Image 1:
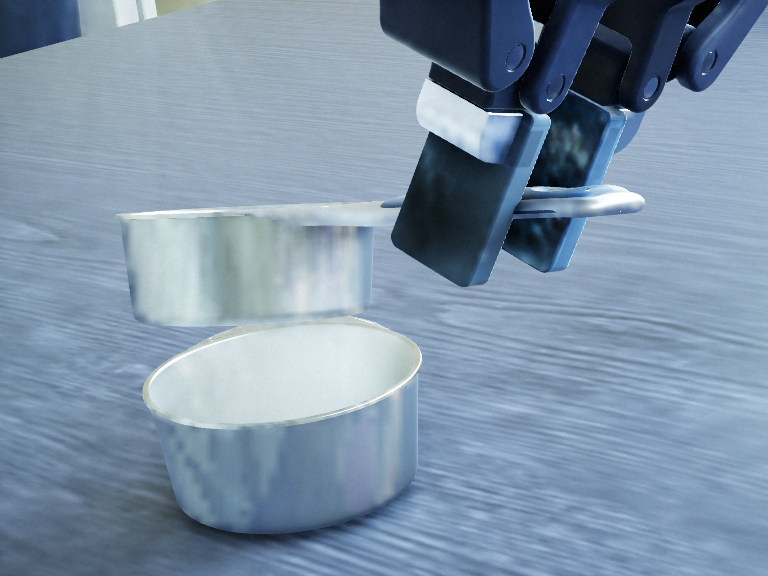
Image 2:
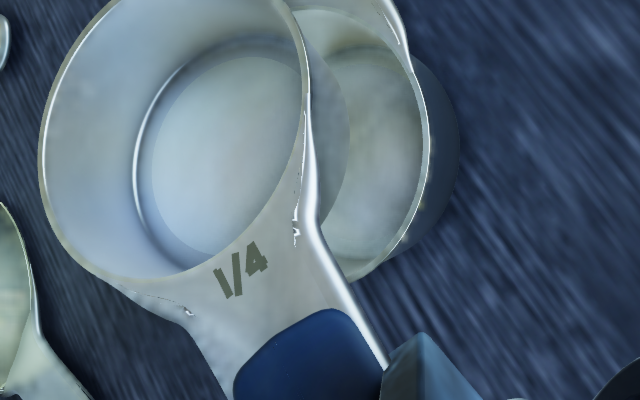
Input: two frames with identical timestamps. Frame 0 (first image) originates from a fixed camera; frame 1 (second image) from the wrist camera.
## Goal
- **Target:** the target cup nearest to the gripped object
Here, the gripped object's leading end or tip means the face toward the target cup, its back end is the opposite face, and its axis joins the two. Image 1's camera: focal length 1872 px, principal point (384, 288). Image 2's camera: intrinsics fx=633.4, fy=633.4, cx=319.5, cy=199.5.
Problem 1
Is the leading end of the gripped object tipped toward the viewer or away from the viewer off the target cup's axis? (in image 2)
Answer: away
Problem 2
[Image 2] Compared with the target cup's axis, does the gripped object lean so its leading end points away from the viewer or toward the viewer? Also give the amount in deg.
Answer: away, 6°
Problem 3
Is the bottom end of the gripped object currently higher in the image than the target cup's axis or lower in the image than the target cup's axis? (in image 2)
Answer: lower
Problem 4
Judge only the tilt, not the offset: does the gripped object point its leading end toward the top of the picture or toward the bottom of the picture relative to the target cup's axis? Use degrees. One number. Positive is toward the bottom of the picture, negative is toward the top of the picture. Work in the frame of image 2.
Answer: 14
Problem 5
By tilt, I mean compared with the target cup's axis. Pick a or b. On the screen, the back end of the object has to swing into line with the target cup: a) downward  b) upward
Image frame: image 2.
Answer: a
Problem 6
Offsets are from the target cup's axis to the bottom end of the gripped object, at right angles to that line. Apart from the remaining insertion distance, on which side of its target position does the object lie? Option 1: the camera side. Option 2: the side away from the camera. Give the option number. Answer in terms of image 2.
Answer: 2
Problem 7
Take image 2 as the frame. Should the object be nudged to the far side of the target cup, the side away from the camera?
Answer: No
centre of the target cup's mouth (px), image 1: (282, 370)
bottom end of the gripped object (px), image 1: (252, 316)
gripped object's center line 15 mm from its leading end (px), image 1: (249, 251)
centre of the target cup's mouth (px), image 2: (295, 149)
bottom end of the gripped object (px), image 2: (234, 154)
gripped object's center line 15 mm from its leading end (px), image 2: (192, 134)
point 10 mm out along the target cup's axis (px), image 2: (268, 147)
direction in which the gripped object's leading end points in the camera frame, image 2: [0.43, 0.20, 0.88]
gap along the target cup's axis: 15.0 mm
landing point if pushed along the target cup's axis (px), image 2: (277, 156)
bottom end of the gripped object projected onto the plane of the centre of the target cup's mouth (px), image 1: (261, 376)
